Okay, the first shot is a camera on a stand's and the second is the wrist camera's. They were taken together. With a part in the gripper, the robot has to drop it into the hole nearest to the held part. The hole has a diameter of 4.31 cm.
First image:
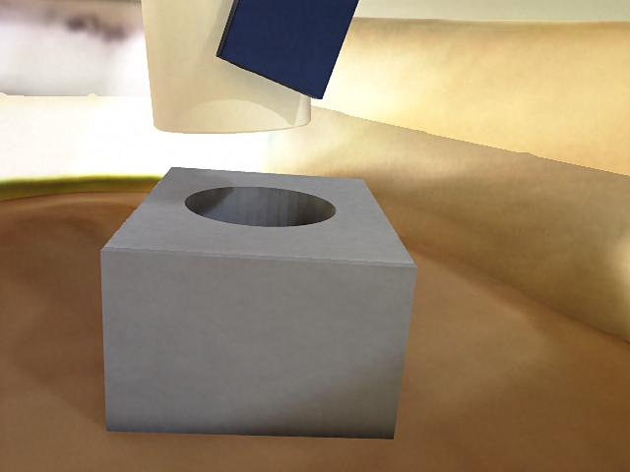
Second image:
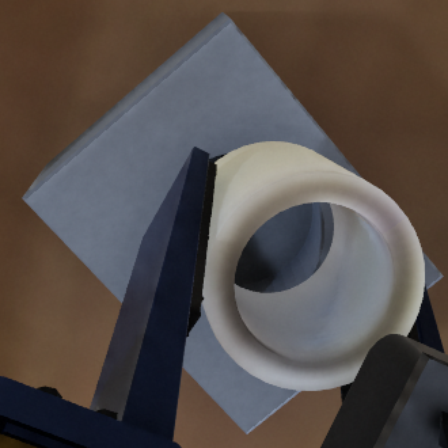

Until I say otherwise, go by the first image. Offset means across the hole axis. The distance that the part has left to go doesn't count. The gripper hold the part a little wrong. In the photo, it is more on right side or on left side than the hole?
Left side
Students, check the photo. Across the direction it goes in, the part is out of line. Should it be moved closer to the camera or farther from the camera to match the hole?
Farther
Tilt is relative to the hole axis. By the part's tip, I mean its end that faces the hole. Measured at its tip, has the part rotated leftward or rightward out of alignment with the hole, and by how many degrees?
Rightward, 5.7°
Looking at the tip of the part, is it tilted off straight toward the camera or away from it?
Toward
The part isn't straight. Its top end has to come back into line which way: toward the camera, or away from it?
toward
